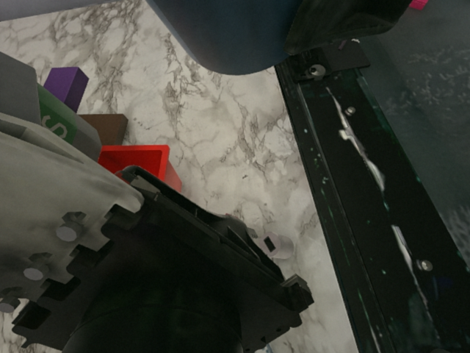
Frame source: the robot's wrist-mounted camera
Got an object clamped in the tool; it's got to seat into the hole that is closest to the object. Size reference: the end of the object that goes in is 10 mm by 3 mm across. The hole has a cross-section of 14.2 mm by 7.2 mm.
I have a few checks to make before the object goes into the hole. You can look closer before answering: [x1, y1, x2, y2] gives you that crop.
[220, 190, 320, 290]
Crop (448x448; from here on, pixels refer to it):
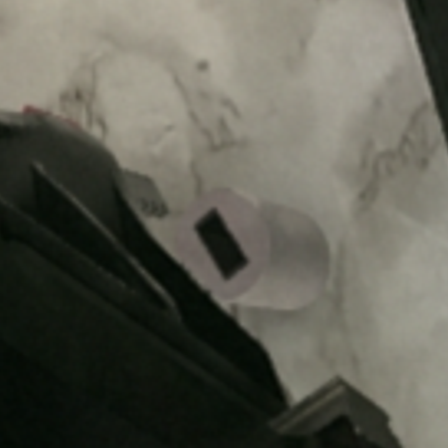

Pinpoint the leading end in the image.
(162, 199)

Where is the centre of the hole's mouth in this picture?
(220, 243)

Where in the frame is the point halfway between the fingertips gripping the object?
(26, 129)

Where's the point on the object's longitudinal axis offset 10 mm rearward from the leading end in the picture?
(139, 193)

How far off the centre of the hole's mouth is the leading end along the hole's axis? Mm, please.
33.1 mm

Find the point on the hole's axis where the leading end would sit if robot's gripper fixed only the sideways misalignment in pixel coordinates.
(149, 228)

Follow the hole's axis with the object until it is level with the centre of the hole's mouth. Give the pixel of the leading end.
(231, 217)

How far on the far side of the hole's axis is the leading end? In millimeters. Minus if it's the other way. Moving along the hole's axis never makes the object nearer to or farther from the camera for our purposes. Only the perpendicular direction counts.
-1.9

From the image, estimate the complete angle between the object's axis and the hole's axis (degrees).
1 deg
